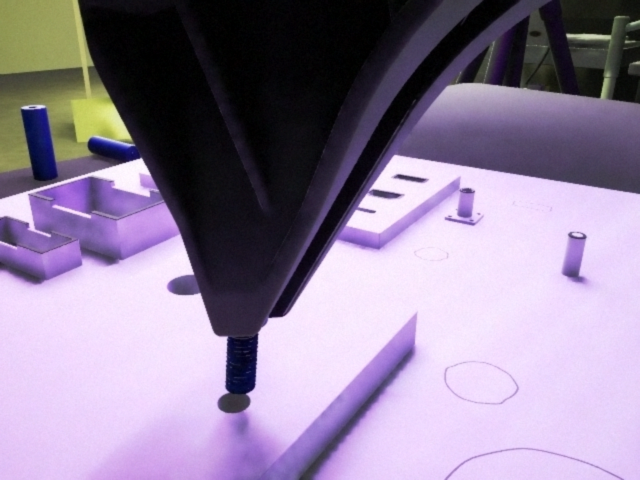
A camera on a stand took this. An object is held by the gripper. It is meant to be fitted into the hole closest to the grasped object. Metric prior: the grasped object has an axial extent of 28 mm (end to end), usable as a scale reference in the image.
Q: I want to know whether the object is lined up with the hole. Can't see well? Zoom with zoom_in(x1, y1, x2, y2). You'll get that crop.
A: zoom_in(180, 320, 310, 450)
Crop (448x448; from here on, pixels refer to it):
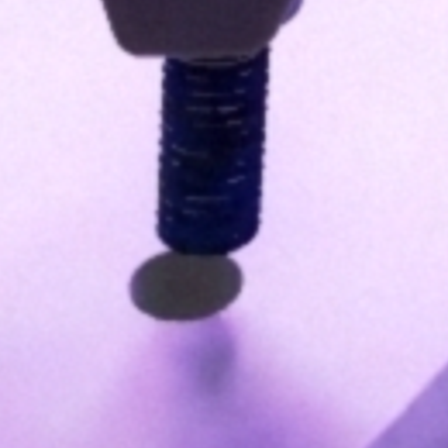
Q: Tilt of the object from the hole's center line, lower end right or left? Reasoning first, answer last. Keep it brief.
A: Lower end at (208, 230)
10 mm back along its center line: (213, 117)
If it were straight, that would be at (202, 120)
The difference has a component of 11.7 px right
At about 13.47 px/mm, that's 11.7 / 13.47 = 0.9 mm
Its top leans asin(0.9 / 10) = 5° that way, so its lower end points left
So: left
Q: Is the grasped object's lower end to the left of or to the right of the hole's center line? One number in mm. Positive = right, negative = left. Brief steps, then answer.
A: Lower end at (208, 230), hole at (186, 282)
Gap along the axis ≈ 7.0 mm
Pushed straight in, it lands at (212, 304)
Its miss has a component of 24.8 px right
Scale that way ≈ 12.85 px/mm
Offset = 24.8 / 12.85 = 1.9 mm
So: +1.9
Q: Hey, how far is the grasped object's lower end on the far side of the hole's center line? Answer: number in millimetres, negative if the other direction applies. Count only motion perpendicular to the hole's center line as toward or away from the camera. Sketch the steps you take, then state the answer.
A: Lower end at (208, 230), hole at (186, 282)
Gap along the axis ≈ 7.0 mm
Pushed straight in, it lands at (212, 304)
Its miss has a component of 23.9 px to the near side
Scale that way ≈ 8.17 px/mm
Offset = 23.9 / 8.17 = 2.9 mm
So: -2.9
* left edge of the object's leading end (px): (155, 231)
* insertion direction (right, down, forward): [-0.01, 0.92, 0.39]
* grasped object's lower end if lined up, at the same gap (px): (181, 209)
